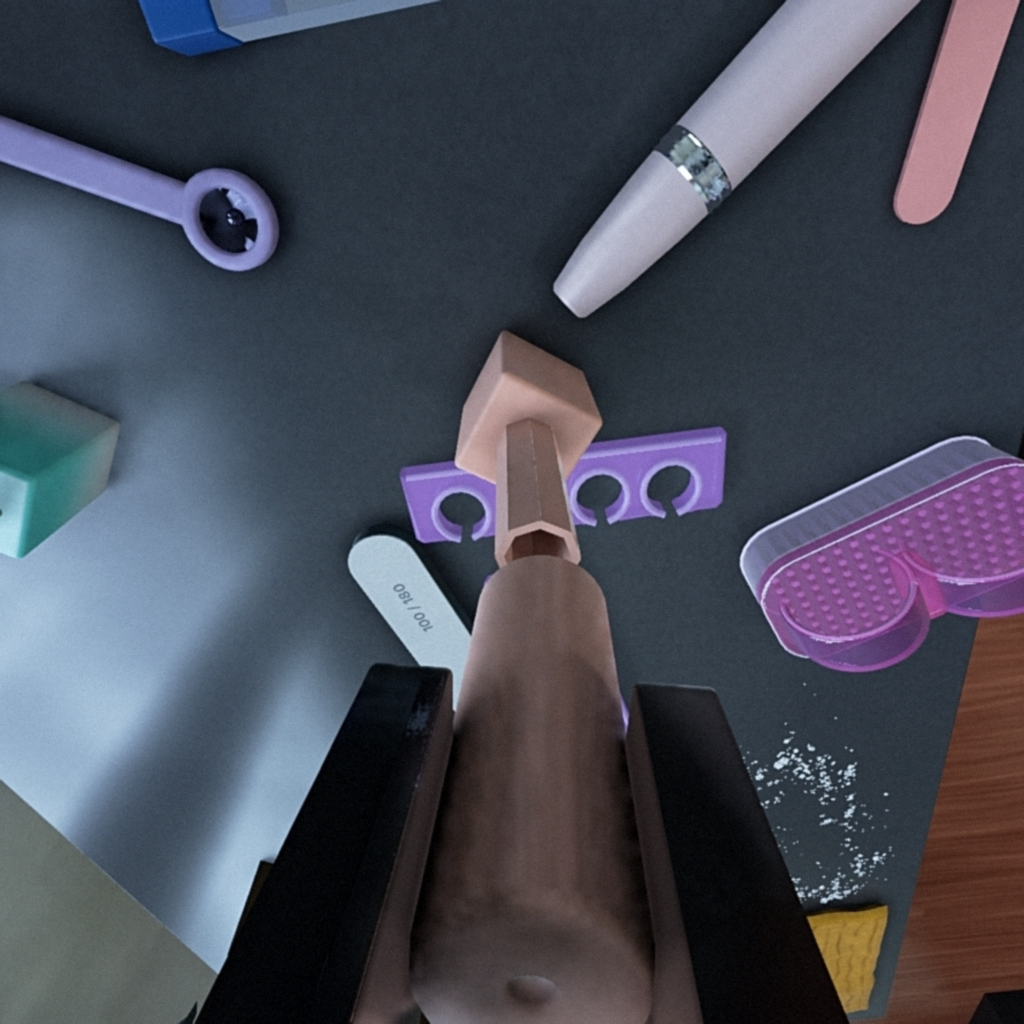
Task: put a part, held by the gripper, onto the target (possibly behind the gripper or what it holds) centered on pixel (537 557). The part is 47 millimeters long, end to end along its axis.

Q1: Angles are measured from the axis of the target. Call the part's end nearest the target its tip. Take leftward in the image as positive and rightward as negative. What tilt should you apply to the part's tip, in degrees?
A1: 3°
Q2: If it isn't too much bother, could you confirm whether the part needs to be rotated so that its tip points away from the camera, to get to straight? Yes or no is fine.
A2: No
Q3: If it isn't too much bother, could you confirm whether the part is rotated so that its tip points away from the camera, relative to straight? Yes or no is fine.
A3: Yes
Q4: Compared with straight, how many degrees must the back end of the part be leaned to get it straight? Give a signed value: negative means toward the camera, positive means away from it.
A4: +11°
